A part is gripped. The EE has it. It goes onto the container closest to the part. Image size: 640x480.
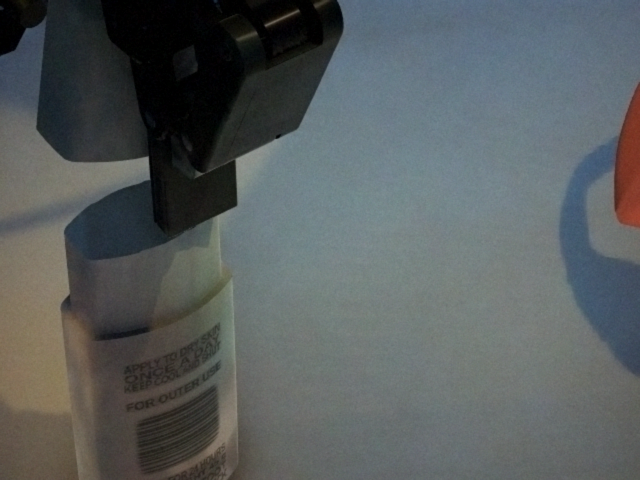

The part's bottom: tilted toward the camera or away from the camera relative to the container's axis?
Toward

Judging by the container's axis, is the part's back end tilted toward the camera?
No

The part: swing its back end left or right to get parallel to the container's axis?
Left

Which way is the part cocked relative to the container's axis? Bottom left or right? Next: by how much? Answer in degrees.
Left, 8 degrees

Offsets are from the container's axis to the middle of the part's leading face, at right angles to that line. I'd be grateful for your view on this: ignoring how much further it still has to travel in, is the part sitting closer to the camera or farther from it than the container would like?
farther

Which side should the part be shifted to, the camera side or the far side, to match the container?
The camera side, 5 mm.

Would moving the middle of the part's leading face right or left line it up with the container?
Right

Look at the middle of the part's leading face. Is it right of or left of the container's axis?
Left

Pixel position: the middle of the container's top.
(142, 216)

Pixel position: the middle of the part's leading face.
(127, 122)

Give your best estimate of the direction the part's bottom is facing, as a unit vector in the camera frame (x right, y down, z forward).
[-0.14, 0.78, 0.61]

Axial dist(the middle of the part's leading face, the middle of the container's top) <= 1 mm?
No

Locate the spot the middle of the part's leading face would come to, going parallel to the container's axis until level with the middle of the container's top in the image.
(132, 205)

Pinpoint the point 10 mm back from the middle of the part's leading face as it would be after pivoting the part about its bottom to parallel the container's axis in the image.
(125, 91)
